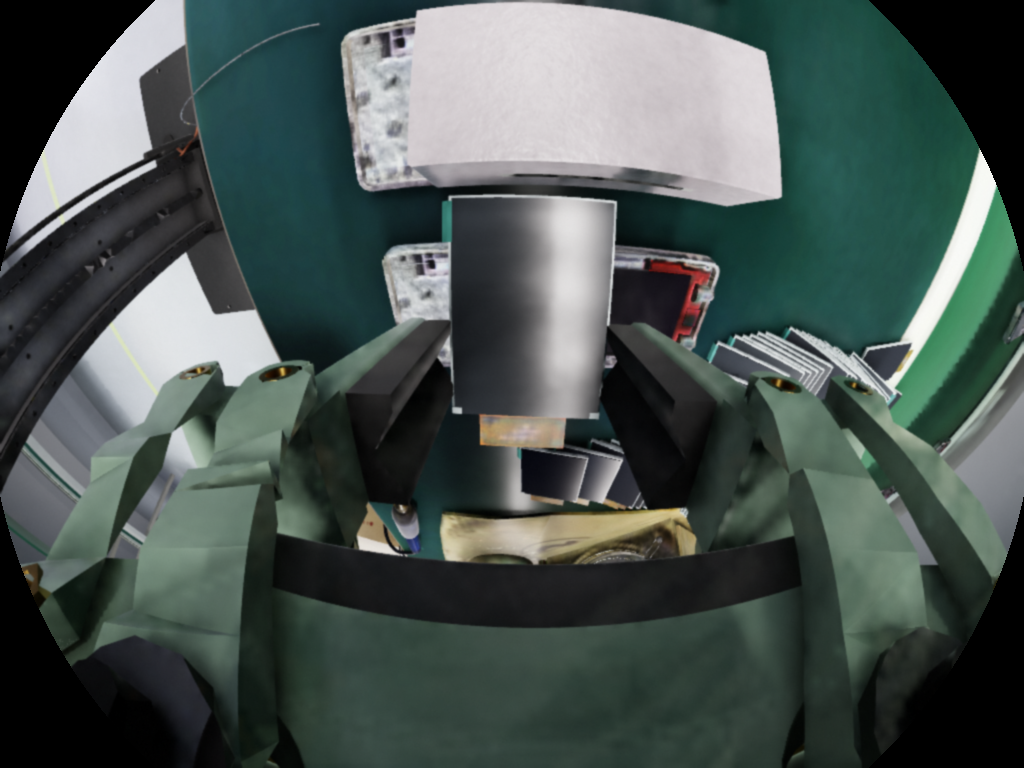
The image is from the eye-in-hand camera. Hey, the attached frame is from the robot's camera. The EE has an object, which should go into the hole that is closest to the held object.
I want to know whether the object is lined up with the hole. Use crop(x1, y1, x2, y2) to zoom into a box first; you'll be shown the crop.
crop(280, 70, 780, 570)
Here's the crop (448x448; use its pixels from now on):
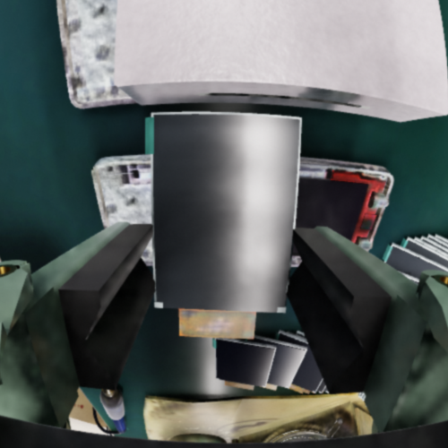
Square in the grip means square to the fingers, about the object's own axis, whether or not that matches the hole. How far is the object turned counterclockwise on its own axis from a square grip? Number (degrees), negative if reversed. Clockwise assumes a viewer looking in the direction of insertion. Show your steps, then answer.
Across its leading end, its midline runs from [145, 113] to [301, 116]
Square in the fingers, that would run from [144, 113] to [300, 116]
So it's rolled about 2° counterclockwise
Answer: 2
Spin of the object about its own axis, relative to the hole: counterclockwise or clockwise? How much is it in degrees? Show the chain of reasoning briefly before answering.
Across its leading end, its midline runs from [145, 113] to [301, 116]
Matched to the hole, that would run from [144, 113] to [300, 116]
So it's rolled about 2° counterclockwise
Answer: 2° counterclockwise
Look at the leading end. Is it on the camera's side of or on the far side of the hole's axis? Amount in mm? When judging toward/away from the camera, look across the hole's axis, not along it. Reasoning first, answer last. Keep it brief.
Leading end at [223, 111], hole at [287, 97]
Gap along the axis ≈ 4.6 mm
Pushed straight in, it lands at [223, 96]
Its miss has a component of 0.1 px away from the camera
Scale that way ≈ 0.75 px/mm
Offset = 0.1 / 0.75 = 0.1 mm
Answer: 0.1 mm to the far side
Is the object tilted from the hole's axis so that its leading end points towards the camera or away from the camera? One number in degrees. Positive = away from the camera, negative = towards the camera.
-1
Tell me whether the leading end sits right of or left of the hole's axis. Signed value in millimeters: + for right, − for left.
-17.9
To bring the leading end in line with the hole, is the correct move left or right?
right
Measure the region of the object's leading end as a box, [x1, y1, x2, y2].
[145, 110, 301, 116]
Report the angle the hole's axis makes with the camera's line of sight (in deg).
77
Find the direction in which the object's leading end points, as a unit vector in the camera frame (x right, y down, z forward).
[0.01, -0.93, -0.36]
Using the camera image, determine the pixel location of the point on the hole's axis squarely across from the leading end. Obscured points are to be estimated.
[287, 113]
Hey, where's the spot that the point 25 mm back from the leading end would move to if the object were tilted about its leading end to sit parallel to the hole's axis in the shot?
[222, 197]
